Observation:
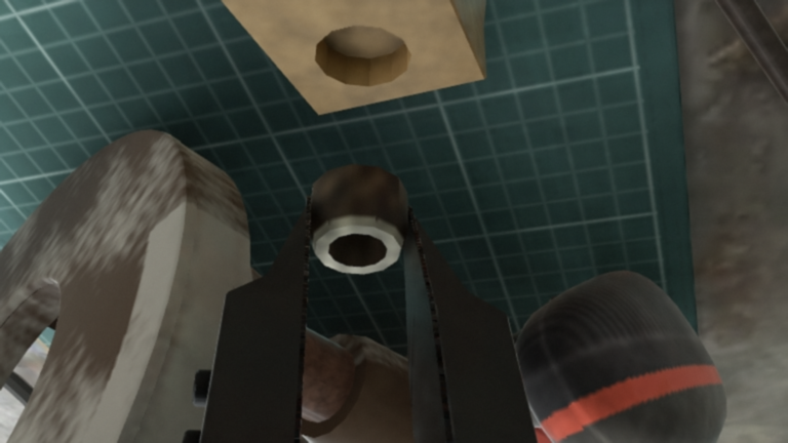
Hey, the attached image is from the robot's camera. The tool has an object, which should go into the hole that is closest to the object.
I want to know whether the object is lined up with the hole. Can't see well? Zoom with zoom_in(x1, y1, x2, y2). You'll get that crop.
zoom_in(190, 0, 610, 420)
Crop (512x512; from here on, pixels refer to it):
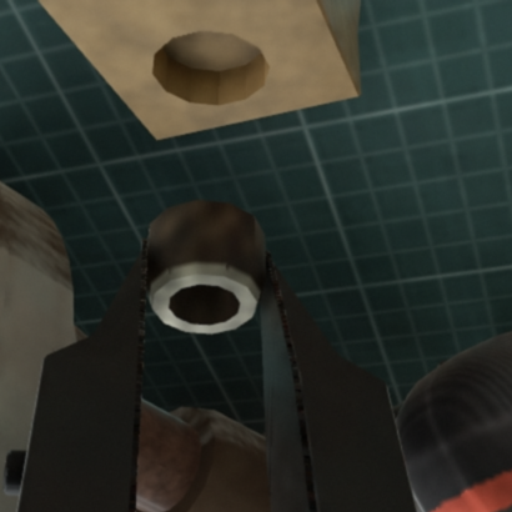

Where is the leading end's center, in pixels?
(206, 238)

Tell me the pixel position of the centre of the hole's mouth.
(210, 70)

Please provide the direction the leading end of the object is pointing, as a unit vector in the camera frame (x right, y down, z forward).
[-0.01, -0.80, 0.60]

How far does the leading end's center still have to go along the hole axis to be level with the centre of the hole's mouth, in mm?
31.2 mm

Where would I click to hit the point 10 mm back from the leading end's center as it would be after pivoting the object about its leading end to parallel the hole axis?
(204, 296)

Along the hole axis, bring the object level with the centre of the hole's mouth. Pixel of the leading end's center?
(210, 80)

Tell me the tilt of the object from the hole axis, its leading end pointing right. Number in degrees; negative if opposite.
0

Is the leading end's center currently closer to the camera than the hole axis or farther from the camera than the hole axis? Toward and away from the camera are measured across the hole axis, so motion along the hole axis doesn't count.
farther

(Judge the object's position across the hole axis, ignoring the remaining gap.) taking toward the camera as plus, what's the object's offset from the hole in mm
-2.9 mm

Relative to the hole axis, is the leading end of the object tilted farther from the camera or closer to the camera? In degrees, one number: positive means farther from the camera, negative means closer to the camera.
12

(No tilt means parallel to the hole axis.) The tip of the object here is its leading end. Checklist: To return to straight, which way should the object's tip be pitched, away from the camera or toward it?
The tip should be pitched 12° toward the camera.
